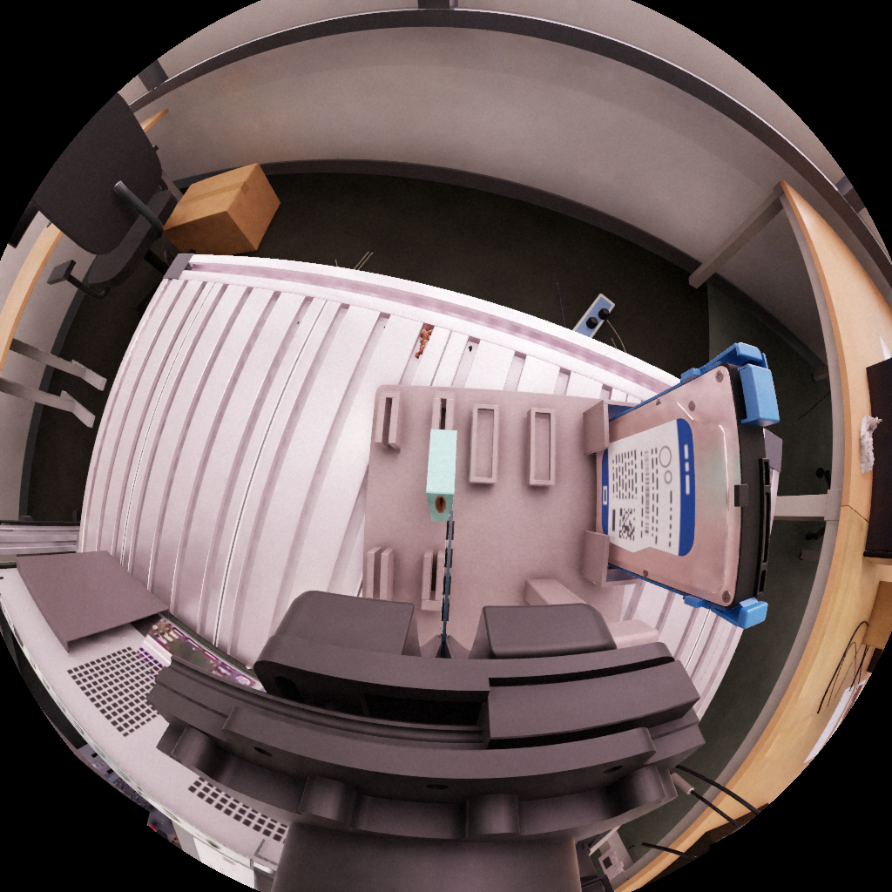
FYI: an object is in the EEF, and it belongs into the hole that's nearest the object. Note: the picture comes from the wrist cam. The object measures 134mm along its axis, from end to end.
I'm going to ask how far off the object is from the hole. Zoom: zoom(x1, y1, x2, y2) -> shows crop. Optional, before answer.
zoom(280, 480, 550, 750)
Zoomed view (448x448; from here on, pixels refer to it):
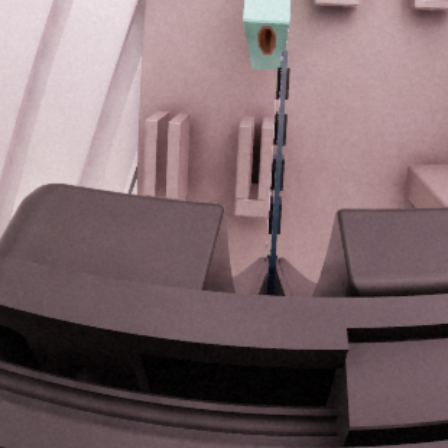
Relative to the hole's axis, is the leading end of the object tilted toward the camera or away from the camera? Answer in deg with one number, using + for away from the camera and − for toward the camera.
-8
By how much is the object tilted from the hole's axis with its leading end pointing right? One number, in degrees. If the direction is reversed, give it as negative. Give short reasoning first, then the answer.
Leading end at [284, 54]
50 mm back along its center line: [274, 220]
If it were straight, that would be at [275, 224]
The difference has a component of 0.5 px left
At about 3.51 px/mm, that's 0.5 / 3.51 = 0.1 mm
Its tail end leans asin(0.1 / 50) = 0° that way
Answer: 0
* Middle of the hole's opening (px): [267, 42]
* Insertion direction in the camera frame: [0.05, -0.92, 0.39]
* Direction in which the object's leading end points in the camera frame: [0.06, -0.97, 0.26]
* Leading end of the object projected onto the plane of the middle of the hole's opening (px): [284, 43]
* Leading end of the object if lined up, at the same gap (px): [266, 52]
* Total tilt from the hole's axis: 8°
